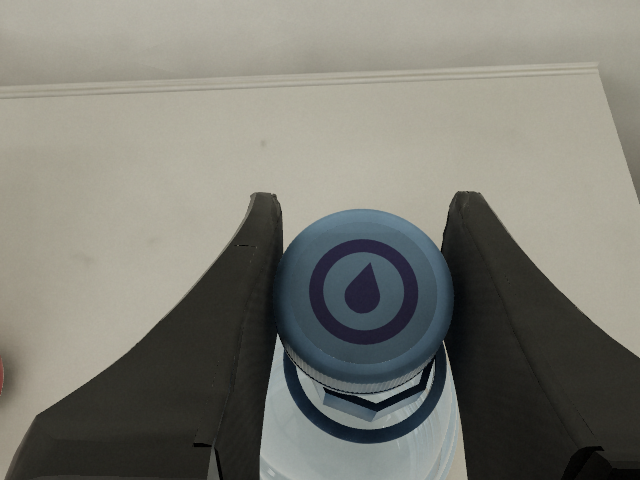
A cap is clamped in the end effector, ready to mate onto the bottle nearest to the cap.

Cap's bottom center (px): (360, 309)

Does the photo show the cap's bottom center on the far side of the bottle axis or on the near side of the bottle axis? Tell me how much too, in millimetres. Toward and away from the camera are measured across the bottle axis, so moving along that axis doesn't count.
Far side, 4.2 mm

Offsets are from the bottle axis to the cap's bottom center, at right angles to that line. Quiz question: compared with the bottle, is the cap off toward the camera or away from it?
Away from it
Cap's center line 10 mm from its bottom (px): (362, 295)
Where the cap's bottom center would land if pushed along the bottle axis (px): (358, 315)
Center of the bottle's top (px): (371, 342)
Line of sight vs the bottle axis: 18°
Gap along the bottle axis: 3.2 mm
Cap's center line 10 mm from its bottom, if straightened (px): (365, 290)

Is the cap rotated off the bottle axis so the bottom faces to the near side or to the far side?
Far side

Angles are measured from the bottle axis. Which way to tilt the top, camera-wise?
Away from the camera.

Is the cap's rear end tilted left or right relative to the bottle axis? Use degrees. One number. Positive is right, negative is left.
-1

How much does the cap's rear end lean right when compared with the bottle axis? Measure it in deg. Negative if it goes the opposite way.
-1
